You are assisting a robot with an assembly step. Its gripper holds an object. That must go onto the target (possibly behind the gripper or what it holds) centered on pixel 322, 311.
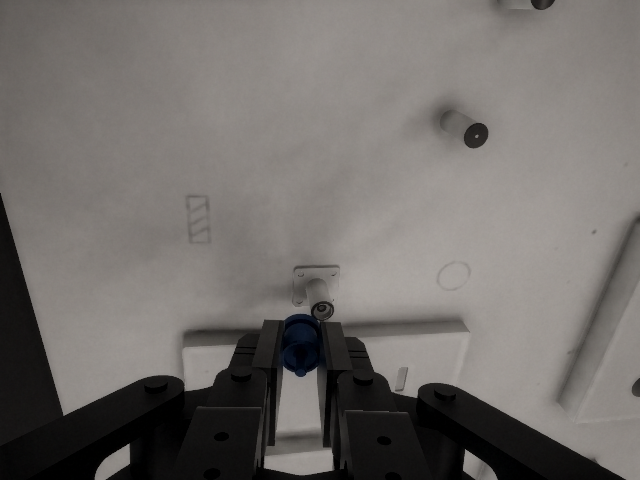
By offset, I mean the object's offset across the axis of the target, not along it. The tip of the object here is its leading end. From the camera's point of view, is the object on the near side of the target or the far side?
The far side.
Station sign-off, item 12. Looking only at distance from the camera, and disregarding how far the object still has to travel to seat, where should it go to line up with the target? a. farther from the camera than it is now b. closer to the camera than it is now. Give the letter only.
b
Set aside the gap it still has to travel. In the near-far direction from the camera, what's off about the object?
It's too far from the camera.
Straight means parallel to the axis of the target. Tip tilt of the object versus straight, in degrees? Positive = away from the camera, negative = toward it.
+5°
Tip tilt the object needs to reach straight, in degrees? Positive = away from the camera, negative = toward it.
-5°
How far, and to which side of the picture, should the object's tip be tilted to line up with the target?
7° to the left
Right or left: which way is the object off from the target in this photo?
It's off to the left.
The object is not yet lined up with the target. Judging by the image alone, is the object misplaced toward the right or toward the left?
Toward the left
